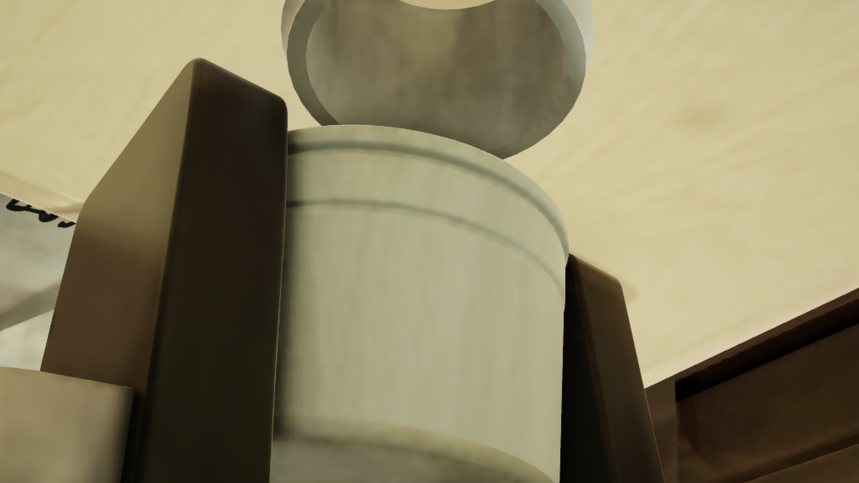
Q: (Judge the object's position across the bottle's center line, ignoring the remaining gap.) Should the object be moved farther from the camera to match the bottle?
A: No

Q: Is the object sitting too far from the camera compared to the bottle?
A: Yes

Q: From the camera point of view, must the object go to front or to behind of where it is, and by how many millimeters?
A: To front, 10.9 mm

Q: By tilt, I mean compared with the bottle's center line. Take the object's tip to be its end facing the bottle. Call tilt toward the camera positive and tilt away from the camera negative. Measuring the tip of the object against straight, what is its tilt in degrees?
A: +6°

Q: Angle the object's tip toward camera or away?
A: away

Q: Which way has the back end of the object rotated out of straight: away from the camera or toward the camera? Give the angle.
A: Away from the camera, 6°

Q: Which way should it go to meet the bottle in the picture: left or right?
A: Right

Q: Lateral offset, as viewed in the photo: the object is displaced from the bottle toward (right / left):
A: Left

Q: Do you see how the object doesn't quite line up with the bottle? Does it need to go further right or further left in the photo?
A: It needs to go further right.
